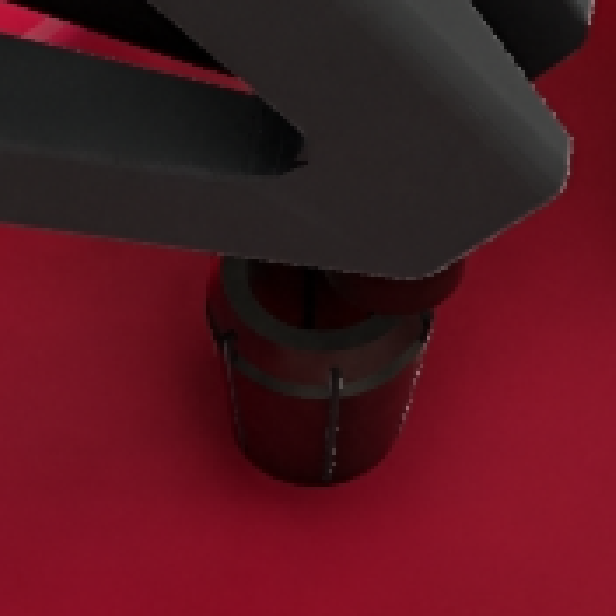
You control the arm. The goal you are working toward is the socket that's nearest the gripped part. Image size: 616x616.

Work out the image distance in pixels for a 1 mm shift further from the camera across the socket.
12.2

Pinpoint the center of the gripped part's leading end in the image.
[394, 258]

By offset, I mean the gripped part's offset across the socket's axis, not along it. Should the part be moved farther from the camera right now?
Yes

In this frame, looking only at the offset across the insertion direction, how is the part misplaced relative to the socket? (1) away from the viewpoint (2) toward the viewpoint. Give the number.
2

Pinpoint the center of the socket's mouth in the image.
[321, 267]

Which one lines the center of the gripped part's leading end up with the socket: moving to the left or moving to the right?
left

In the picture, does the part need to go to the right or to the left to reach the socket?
It needs to go to the left.

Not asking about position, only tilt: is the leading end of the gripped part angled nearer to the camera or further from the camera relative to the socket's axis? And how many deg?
further, 1°

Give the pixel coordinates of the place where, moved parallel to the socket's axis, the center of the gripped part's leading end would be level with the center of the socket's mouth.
[392, 285]

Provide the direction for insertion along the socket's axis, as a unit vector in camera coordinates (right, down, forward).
[0.04, 0.43, 0.90]

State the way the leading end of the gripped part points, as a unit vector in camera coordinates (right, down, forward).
[0.06, 0.41, 0.91]

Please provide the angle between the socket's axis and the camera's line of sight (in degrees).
37°

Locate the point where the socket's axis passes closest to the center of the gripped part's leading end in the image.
[323, 241]

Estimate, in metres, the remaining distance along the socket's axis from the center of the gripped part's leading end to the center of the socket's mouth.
0.0029 m

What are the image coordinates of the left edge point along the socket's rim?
[245, 263]
